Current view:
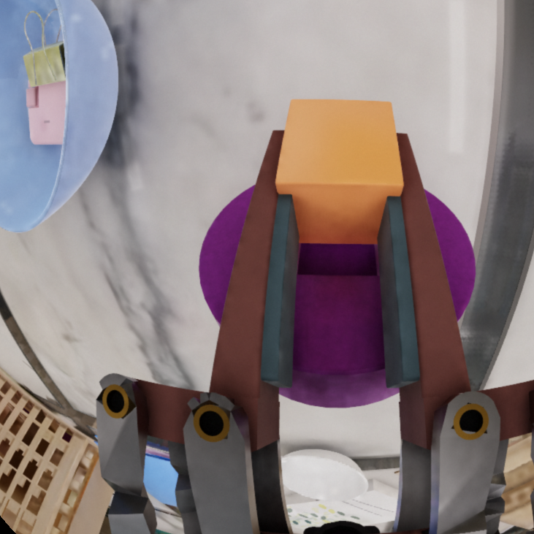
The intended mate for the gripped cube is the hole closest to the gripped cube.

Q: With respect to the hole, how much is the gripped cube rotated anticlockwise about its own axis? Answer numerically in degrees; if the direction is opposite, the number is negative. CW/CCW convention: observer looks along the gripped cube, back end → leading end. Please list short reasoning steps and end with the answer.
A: Across its leading end, its midline runs from [293, 200] to [383, 202]
Matched to the hole, that would run from [293, 200] to [383, 202]
So it's rolled about 0°
Answer: 0

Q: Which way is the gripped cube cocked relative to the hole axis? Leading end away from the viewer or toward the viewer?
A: Away

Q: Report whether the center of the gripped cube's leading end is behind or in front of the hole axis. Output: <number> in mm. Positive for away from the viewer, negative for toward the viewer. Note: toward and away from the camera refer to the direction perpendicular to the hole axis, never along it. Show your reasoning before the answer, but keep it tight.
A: Leading end at [338, 201], hole at [337, 238]
Gap along the axis ≈ 15.9 mm
Pushed straight in, it lands at [337, 238]
Its miss has a component of 0.2 px away from the viewer
Scale that way ≈ 2.09 px/mm
Offset = 0.2 / 2.09 = 0.1 mm
Answer: +0.1
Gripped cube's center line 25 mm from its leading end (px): [340, 141]
